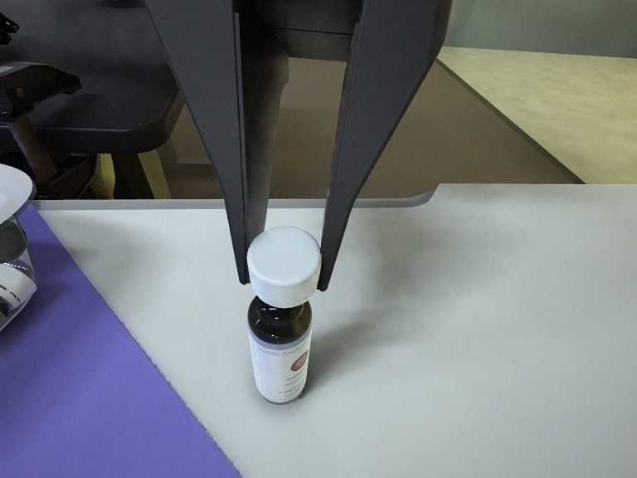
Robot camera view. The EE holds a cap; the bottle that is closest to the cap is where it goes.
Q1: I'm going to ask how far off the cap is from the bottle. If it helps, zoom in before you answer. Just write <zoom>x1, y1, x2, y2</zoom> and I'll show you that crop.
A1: <zoom>230, 200, 370, 340</zoom>
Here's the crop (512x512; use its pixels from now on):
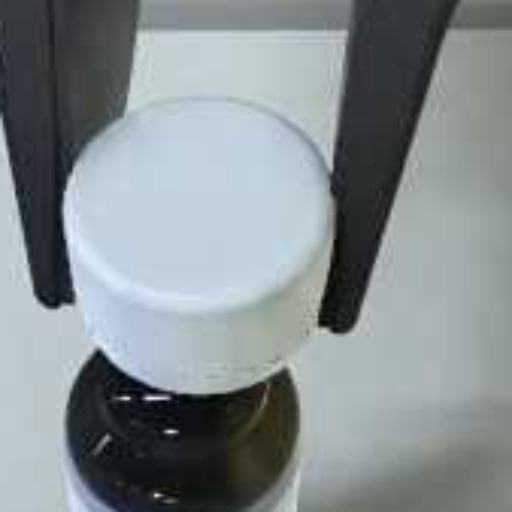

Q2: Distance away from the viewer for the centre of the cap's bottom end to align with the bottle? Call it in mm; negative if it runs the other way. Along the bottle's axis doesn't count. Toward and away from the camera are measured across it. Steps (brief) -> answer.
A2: Leading end at x=205, y=286, bottle at x=183, y=355
Gap along the axis ≈ 10.8 mm
Pushed straight on, it lands at x=204, y=359
Its miss has a component of 4.4 px toward the viewer
Scale that way ≈ 8.92 px/mm
Offset = 4.4 / 8.92 = 0.5 mm
Final answer: 0.5

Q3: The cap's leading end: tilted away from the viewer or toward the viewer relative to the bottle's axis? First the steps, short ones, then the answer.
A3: If it were straight, the cap would be seen about 39° from end-on
It's seen about 33° from end-on
Its top leans 39 - 33 = 6° toward the viewer, so its leading end points away from the viewer
Final answer: away

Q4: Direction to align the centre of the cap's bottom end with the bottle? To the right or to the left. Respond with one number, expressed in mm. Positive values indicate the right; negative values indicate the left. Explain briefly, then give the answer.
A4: Leading end at x=205, y=286, bottle at x=183, y=355
Gap along the axis ≈ 10.8 mm
Pushed straight on, it lands at x=204, y=359
Its miss has a component of 21.2 px to the right
Scale that way ≈ 10.83 px/mm
Offset = 21.2 / 10.83 = 2.0 mm
Final answer: -2.0

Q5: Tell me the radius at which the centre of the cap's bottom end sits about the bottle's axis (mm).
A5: 2.0
